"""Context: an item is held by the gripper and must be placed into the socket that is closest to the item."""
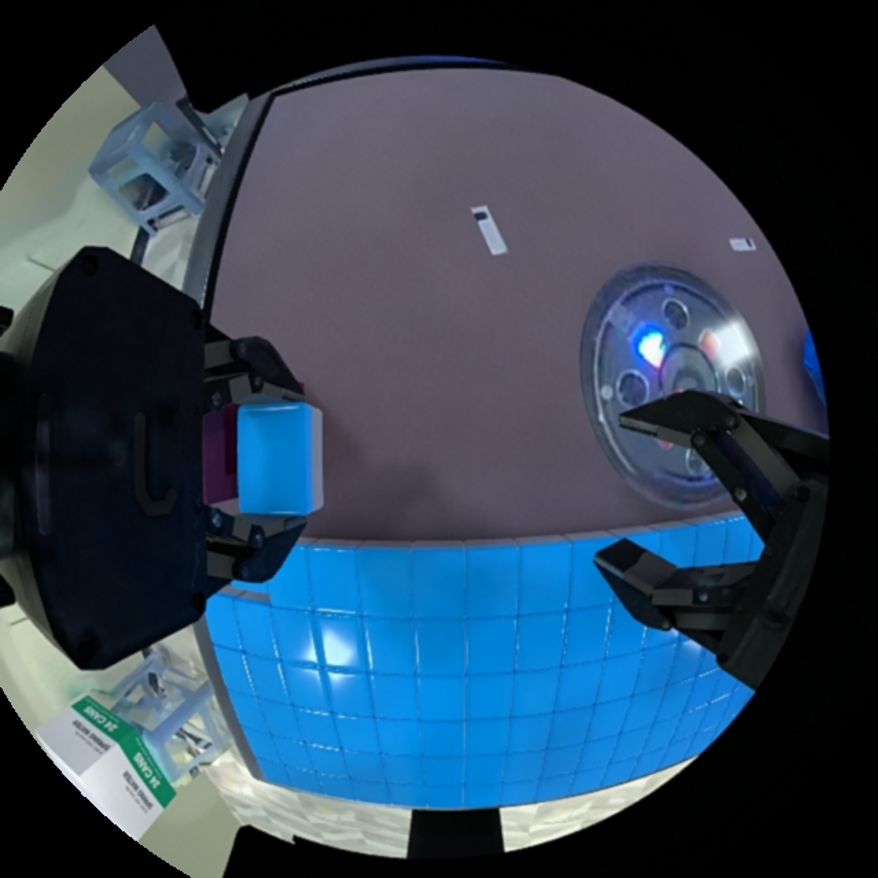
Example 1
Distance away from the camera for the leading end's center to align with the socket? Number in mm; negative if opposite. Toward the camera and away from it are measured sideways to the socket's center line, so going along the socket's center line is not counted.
5
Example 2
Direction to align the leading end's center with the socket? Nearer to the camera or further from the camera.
further
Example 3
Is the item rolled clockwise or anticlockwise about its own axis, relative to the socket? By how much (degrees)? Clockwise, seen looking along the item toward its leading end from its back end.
clockwise, 2°
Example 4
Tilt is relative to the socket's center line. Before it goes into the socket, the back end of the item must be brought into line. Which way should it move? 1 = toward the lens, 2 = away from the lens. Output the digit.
1
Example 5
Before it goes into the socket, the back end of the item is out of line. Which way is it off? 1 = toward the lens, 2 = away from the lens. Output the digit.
2
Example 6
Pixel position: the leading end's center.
(249, 459)
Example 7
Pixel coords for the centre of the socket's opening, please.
(239, 425)
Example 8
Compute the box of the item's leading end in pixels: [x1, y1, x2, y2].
[237, 405, 262, 512]
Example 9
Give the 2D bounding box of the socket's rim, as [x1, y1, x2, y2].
[225, 371, 254, 477]
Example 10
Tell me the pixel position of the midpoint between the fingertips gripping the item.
(281, 459)
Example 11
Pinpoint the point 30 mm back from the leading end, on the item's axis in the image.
(302, 458)
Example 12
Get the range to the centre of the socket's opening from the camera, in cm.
19.5 cm
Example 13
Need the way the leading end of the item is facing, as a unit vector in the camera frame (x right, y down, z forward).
[-1.00, 0.02, -0.03]
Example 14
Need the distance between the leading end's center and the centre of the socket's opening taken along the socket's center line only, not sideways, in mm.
9 mm
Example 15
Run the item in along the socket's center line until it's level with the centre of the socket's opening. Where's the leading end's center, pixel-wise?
(235, 459)
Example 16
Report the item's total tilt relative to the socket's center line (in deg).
4°
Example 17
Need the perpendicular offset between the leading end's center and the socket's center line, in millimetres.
18 mm
